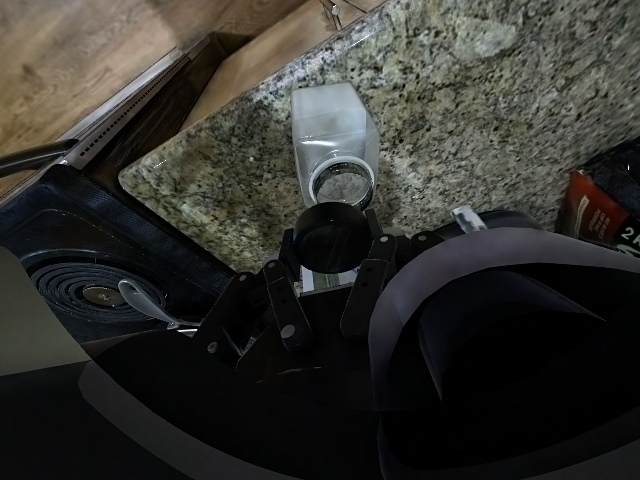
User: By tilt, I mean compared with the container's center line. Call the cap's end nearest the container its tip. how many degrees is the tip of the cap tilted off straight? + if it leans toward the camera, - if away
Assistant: -3°

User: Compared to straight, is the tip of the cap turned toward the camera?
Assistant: No

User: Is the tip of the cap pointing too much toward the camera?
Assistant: No

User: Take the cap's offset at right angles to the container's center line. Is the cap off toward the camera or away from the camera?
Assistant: away from the camera

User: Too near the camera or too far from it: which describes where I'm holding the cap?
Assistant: Too far from it.

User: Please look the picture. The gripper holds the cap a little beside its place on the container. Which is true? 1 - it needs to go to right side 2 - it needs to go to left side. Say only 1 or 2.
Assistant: 1

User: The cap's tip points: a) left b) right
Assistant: b

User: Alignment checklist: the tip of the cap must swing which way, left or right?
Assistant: left
